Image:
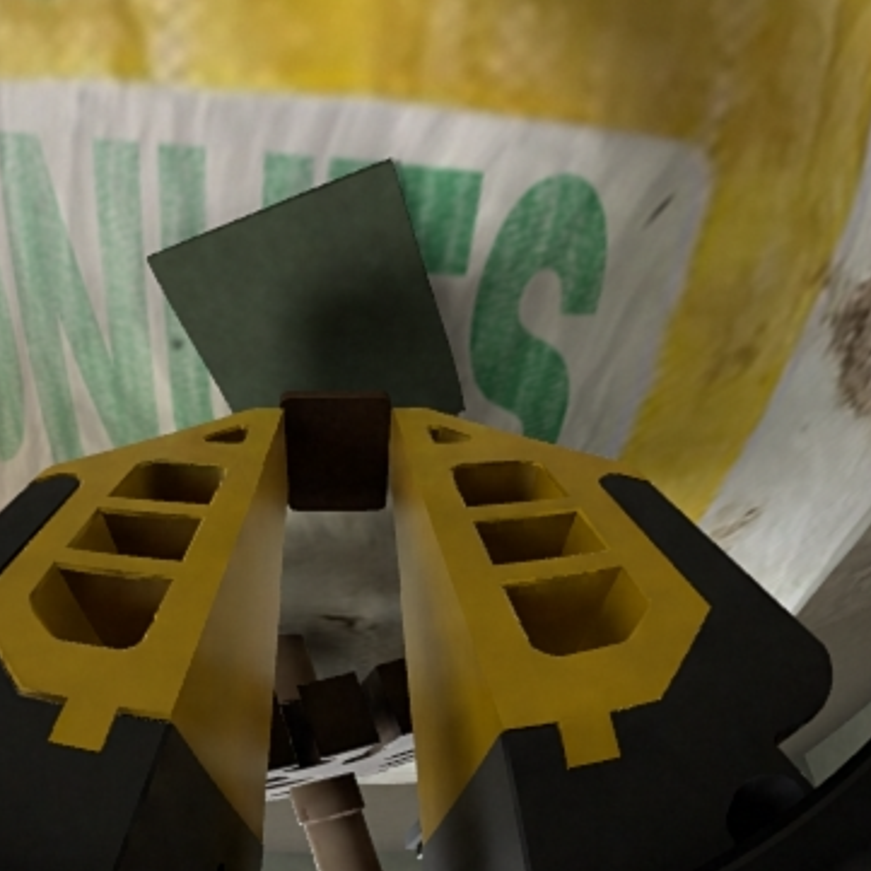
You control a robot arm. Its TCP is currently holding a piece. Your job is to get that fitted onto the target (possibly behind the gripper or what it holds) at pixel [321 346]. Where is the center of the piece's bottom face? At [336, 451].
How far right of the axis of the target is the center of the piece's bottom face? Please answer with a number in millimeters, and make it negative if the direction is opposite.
3.0
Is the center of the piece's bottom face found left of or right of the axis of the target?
Right
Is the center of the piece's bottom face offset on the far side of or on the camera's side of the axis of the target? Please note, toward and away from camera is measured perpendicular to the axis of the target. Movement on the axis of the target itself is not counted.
Far side
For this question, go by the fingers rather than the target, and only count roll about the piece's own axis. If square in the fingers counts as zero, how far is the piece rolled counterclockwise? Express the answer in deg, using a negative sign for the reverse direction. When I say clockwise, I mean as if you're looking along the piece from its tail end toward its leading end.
0
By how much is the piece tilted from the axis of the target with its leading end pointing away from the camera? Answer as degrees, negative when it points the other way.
3
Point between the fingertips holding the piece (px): [336, 434]
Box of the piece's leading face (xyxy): [279, 388, 390, 503]
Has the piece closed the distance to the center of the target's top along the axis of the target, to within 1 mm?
No
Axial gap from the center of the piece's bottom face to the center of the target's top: 26.0 mm
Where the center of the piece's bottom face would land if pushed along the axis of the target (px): [336, 355]
